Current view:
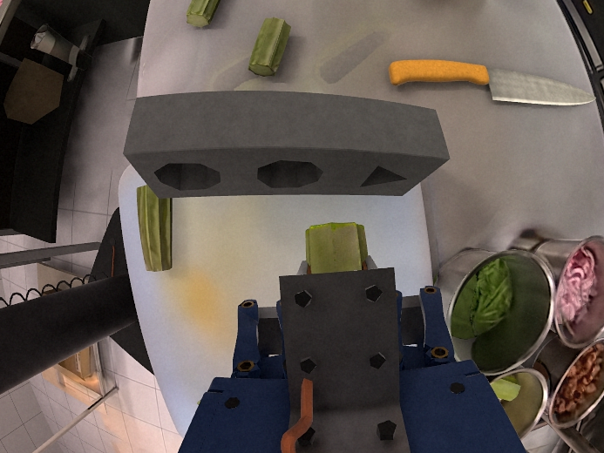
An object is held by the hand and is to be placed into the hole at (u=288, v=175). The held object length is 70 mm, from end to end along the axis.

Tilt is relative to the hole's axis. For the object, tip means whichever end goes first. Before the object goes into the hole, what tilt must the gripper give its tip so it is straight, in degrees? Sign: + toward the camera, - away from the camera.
-5°

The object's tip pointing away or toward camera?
toward

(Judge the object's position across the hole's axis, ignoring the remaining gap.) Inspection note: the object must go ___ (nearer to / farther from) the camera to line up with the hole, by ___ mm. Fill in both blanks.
Nearer to, 6 mm

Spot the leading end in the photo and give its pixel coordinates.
(333, 227)

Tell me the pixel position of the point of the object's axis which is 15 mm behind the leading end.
(335, 250)

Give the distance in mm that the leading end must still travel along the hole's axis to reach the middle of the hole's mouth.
36 mm

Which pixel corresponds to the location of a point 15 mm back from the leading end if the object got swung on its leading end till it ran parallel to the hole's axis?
(335, 249)

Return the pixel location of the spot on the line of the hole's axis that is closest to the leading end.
(291, 227)

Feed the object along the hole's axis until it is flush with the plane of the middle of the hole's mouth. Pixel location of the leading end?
(328, 176)
